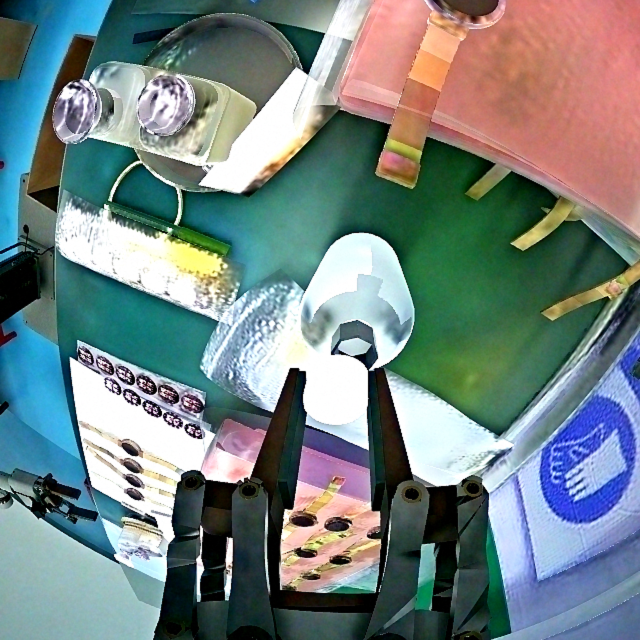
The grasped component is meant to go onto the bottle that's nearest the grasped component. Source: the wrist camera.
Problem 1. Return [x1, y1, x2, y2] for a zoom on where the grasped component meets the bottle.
[300, 300, 420, 420]
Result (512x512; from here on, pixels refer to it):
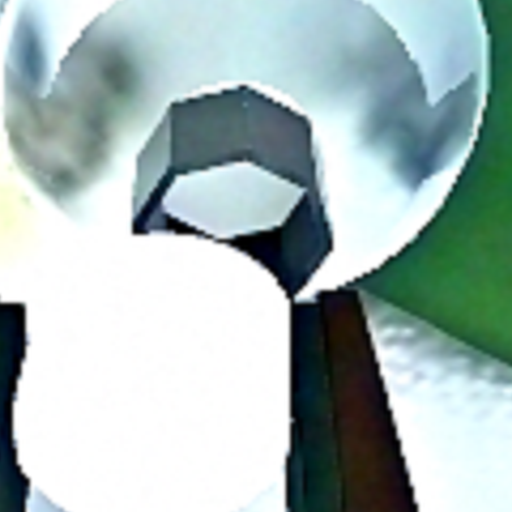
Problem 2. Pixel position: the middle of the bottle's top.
(234, 236)
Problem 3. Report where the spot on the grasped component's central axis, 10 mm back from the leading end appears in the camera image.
(160, 398)
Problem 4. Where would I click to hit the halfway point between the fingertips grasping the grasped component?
(157, 378)
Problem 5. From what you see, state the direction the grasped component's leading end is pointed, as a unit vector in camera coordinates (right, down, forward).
[0.07, -0.57, 0.82]
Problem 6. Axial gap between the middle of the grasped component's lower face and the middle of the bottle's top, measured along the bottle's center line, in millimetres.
12.5 mm
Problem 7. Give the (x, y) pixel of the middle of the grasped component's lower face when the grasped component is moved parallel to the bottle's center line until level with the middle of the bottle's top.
(167, 264)
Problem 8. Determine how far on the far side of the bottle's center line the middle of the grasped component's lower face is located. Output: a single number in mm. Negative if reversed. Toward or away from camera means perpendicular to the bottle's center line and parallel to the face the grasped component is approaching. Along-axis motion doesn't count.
+4.0
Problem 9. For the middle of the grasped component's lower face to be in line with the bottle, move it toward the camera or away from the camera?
Toward
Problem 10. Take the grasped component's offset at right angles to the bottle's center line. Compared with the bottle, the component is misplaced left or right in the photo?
Left
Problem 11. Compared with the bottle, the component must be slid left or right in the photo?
Right
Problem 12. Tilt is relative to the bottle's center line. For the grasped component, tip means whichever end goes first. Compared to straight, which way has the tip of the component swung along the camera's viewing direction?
Toward the camera
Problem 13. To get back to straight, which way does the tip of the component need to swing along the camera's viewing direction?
Away from the camera
